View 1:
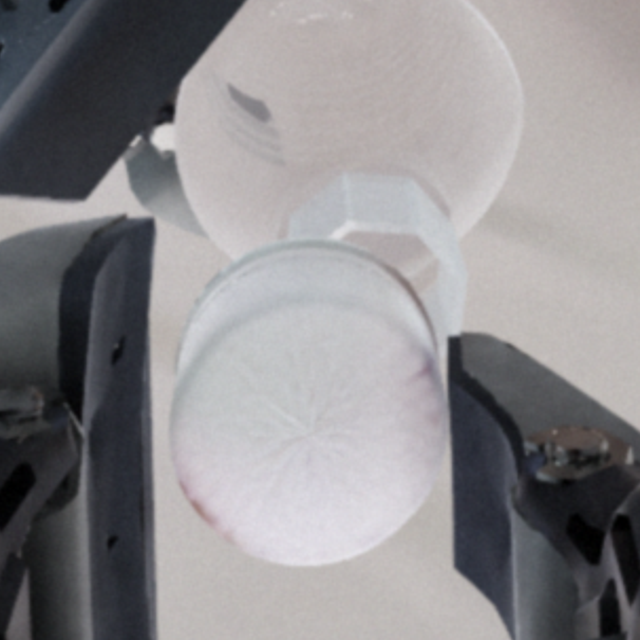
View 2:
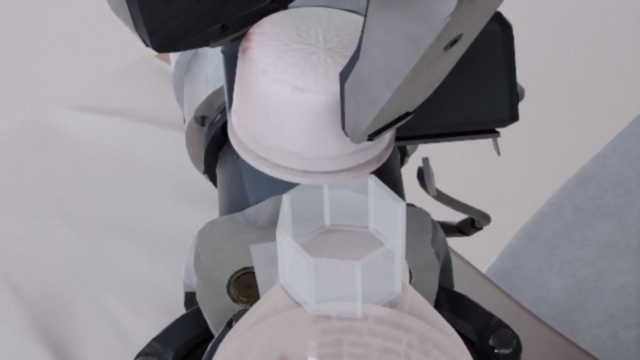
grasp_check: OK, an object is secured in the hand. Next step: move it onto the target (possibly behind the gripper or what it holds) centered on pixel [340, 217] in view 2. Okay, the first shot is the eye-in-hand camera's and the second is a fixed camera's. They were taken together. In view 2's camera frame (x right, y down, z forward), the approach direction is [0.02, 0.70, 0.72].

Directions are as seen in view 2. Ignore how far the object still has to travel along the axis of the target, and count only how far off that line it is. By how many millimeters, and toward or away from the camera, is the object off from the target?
8 mm away from the camera.
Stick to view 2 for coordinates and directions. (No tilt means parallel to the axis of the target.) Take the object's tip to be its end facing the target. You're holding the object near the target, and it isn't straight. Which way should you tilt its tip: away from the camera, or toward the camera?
away
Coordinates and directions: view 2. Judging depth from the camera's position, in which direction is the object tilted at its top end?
Away from the camera's position
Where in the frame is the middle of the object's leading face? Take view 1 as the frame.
x=307, y=365
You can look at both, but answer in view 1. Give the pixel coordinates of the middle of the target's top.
x=375, y=307
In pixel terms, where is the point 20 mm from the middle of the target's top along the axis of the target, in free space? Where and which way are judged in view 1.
x=386, y=389
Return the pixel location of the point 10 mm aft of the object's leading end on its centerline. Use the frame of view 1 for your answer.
x=308, y=401
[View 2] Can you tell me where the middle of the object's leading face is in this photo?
x=311, y=130
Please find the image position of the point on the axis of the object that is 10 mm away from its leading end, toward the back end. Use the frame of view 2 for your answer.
x=315, y=90
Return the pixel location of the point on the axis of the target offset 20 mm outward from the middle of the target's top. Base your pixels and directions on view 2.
x=339, y=147
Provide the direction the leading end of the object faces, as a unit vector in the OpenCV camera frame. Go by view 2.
[-0.08, 0.76, 0.64]
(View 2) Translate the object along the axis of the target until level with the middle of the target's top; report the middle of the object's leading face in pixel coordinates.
x=313, y=188
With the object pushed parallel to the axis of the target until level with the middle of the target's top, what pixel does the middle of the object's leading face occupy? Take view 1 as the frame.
x=306, y=298
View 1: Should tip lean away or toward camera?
toward
